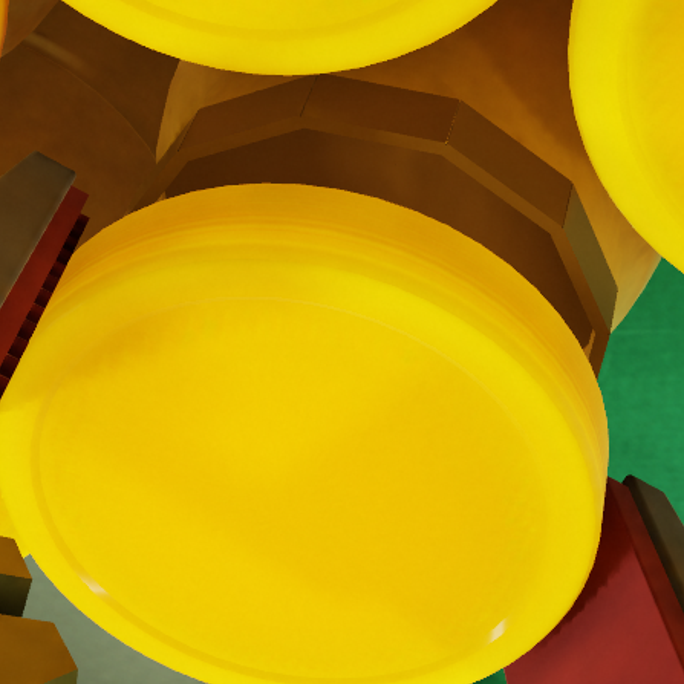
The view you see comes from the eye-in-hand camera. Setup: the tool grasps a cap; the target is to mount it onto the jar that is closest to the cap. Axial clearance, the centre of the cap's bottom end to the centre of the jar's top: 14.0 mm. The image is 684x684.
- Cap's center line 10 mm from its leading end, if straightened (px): (279, 516)
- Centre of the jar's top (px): (351, 331)
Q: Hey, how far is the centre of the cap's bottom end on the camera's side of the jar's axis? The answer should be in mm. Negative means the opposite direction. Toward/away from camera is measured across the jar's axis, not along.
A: -2.7
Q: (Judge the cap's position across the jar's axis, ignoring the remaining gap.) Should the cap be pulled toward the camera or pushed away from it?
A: pulled
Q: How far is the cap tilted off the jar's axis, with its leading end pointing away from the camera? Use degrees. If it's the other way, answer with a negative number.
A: 7
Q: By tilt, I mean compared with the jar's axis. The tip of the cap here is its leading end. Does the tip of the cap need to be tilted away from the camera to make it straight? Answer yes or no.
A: no
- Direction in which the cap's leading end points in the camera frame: [0.17, -0.67, 0.73]
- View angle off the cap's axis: 42°
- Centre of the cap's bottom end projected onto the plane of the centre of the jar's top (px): (339, 346)
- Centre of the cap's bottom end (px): (305, 441)
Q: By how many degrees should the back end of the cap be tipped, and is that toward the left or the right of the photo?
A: 3°, toward the left.
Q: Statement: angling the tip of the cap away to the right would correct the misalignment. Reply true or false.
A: true
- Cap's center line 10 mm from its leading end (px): (287, 510)
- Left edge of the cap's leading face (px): (19, 353)
